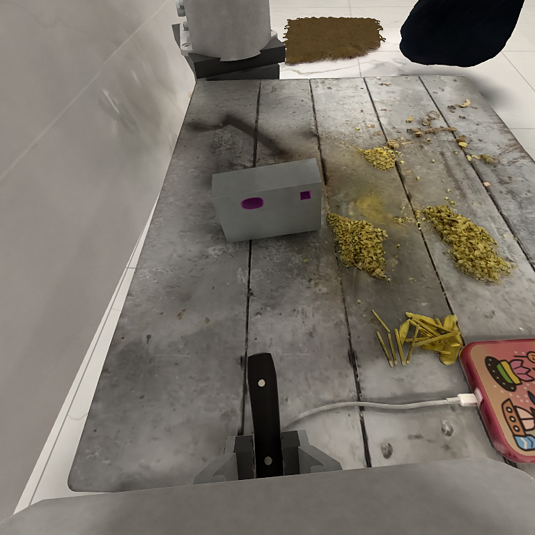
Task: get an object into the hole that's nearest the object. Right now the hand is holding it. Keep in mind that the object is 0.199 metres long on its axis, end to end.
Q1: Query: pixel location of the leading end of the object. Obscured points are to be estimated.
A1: [260, 353]
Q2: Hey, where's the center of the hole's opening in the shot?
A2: [252, 203]
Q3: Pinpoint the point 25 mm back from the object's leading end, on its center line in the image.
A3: [263, 394]
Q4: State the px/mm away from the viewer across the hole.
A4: 0.8
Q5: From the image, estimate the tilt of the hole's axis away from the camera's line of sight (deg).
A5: 43
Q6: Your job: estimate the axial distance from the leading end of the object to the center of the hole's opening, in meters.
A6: 0.138
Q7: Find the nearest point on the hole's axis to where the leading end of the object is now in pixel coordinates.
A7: [263, 350]
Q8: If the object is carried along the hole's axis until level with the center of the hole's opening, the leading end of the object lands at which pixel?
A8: [250, 206]
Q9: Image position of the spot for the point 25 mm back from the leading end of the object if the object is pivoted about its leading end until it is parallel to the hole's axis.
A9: [262, 393]
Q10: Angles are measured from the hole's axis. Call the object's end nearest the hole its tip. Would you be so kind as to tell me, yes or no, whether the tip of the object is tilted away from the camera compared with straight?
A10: No
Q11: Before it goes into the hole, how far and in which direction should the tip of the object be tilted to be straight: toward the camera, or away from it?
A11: 7° away from the camera
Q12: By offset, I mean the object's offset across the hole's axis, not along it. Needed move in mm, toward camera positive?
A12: 4 mm
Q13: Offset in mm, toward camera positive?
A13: -4 mm
